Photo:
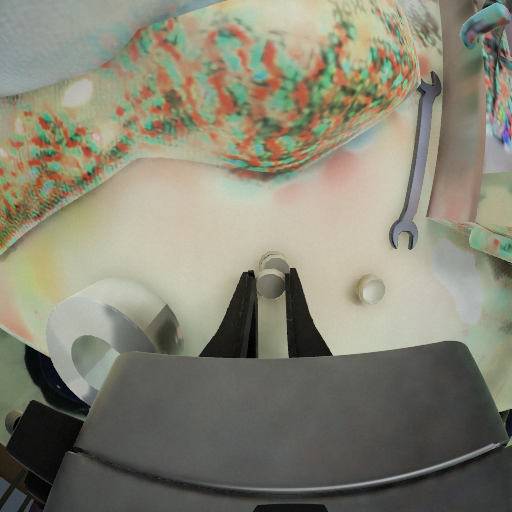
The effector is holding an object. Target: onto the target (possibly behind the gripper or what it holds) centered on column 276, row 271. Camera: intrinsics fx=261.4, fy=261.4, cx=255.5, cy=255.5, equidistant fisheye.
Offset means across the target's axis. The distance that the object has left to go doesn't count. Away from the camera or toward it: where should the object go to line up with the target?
Toward it
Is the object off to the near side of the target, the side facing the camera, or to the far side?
far
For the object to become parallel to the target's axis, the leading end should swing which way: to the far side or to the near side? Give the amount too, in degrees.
Hard to tell from this view: probably between 3° to the near side and 26° to the far side. I'd look again from closer, or from another side.
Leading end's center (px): (271, 282)
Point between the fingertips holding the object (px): (270, 277)
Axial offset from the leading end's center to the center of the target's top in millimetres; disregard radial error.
Can't tell exactly when looking along the axis: probably 0 to 15 mm. A side view would help.
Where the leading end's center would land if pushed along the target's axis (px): (270, 279)
